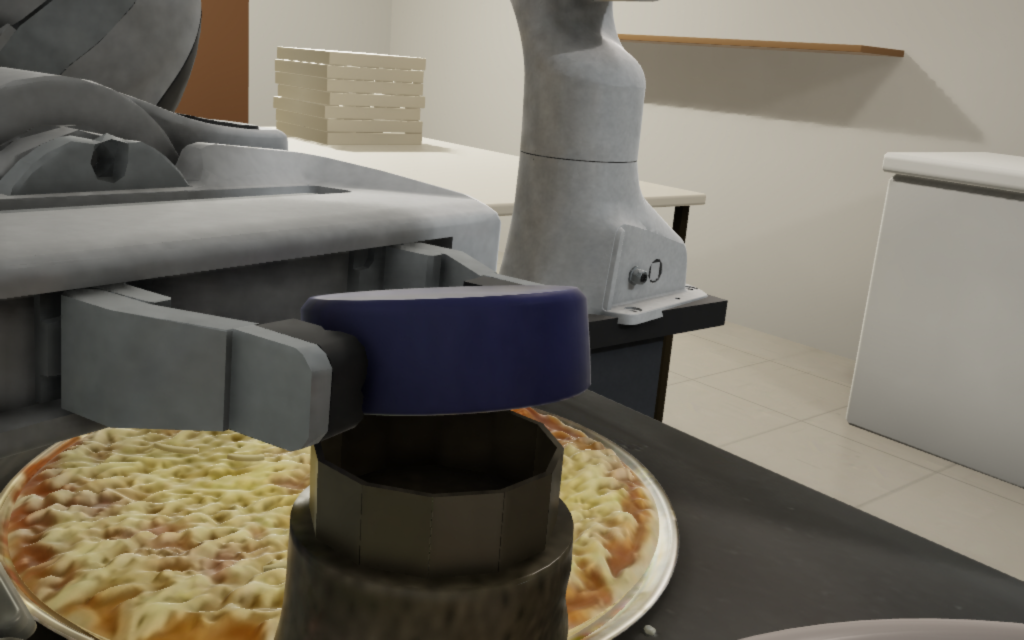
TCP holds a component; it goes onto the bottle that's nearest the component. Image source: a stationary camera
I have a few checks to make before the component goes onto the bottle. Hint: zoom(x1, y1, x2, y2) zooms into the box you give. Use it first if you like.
zoom(240, 130, 660, 550)
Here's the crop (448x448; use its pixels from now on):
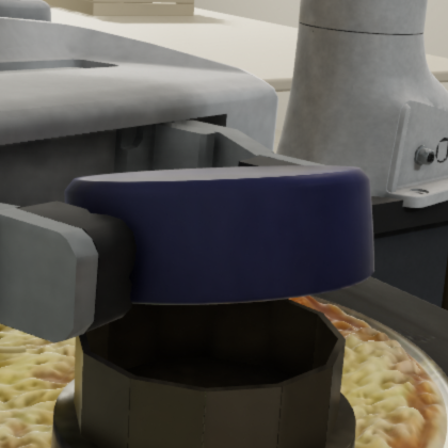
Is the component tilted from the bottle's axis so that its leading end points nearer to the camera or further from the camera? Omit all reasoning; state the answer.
nearer
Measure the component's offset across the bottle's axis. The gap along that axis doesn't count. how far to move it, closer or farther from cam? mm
closer, 1.8 mm
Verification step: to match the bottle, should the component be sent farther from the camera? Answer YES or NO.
NO
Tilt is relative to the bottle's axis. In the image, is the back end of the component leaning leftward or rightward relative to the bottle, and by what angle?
Leftward, 6°
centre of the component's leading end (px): [222, 278]
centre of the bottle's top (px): [212, 331]
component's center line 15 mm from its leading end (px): [219, 199]
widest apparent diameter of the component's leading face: 306 px
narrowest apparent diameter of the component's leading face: 45 px
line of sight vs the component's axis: 82°
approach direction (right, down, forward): [-0.08, 0.96, 0.27]
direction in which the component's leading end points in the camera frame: [0.03, 1.00, 0.07]
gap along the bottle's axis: 10.0 mm
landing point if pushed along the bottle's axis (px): [219, 328]
